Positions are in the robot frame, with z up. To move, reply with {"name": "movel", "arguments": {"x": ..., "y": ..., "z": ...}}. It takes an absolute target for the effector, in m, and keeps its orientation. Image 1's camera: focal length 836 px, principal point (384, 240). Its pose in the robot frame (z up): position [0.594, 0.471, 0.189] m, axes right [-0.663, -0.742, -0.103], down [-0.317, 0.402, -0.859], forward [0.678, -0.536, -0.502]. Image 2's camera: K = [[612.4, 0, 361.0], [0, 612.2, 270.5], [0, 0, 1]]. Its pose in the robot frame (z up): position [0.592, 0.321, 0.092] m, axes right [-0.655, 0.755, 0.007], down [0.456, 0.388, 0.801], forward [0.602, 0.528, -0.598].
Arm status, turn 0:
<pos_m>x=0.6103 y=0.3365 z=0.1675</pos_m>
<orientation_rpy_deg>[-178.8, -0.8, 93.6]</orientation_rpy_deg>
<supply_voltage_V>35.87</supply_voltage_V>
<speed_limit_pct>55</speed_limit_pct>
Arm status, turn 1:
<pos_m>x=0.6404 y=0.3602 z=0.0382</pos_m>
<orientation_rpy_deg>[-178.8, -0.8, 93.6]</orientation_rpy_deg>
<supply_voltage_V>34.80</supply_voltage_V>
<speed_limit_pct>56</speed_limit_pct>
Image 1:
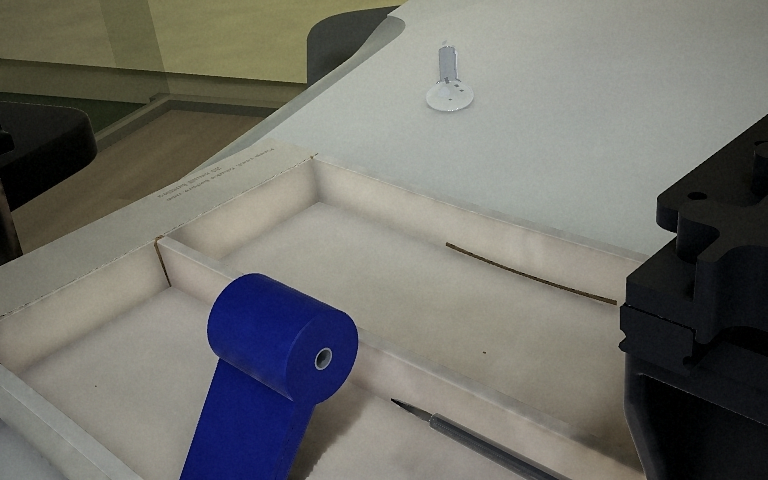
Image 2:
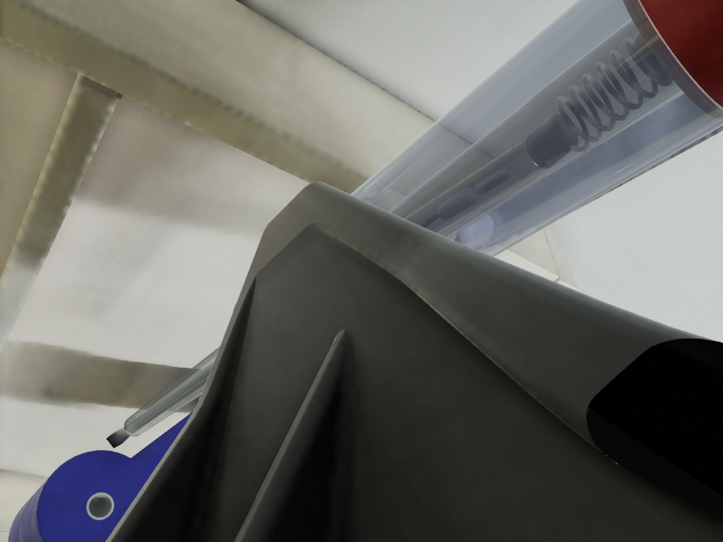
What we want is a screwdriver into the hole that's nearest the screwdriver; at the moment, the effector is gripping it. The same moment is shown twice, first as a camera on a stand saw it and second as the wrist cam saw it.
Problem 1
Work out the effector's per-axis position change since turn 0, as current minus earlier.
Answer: x=0.0301 y=0.0237 z=-0.1293
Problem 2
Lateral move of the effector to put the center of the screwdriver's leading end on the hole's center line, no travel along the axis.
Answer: {"name": "movel", "arguments": {"x": 0.6398, "y": 0.3658, "z": 0.0465}}
